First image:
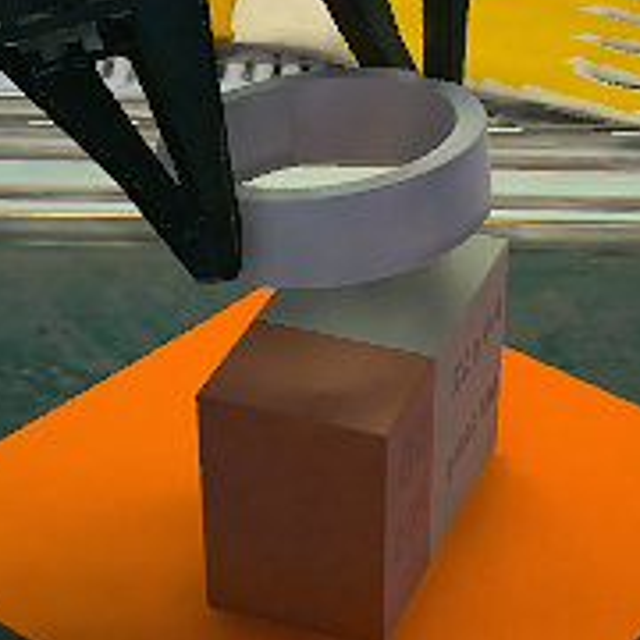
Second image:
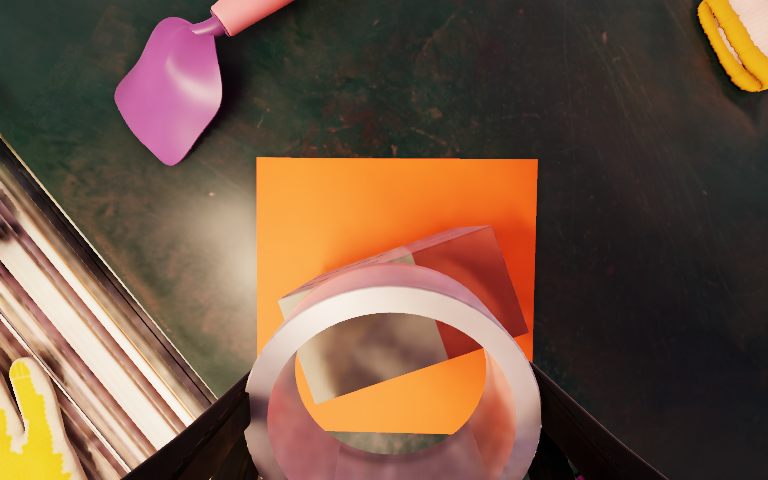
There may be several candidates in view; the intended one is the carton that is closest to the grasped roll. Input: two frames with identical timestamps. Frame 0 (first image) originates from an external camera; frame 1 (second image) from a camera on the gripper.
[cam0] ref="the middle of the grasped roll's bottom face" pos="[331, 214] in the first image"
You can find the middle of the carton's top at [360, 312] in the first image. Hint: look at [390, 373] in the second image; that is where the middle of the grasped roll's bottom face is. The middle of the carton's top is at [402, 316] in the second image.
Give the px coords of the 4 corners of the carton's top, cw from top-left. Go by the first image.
[337, 204], [511, 238], [387, 437], [192, 394]
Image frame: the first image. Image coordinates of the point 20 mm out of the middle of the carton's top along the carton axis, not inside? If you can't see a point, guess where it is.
[360, 246]
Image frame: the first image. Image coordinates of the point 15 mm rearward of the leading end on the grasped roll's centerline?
[324, 162]
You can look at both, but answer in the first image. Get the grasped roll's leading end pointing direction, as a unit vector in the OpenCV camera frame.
[0.09, 0.80, 0.59]
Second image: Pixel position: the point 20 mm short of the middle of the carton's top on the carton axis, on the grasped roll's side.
[405, 333]
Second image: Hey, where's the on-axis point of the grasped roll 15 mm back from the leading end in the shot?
[390, 404]
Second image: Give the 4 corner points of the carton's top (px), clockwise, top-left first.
[275, 299], [493, 223], [531, 333], [314, 406]
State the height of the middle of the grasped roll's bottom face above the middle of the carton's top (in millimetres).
21.5
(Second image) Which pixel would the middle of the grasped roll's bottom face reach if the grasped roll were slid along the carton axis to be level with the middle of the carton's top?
[390, 349]
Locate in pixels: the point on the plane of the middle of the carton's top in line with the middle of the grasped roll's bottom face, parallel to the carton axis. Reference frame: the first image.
[331, 284]
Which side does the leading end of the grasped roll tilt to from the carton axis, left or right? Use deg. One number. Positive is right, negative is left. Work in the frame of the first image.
7
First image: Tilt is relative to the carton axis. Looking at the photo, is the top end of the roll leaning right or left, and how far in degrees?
Left, 7°
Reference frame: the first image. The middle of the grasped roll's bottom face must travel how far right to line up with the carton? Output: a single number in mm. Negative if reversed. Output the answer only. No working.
7.9
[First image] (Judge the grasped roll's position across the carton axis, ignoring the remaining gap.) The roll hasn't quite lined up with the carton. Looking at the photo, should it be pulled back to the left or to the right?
It should be pulled back to the right.
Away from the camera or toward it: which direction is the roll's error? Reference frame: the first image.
Away from the camera.
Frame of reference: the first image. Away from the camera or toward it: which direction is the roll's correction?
Toward the camera.
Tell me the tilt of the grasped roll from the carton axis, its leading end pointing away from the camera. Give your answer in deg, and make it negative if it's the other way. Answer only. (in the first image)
-5
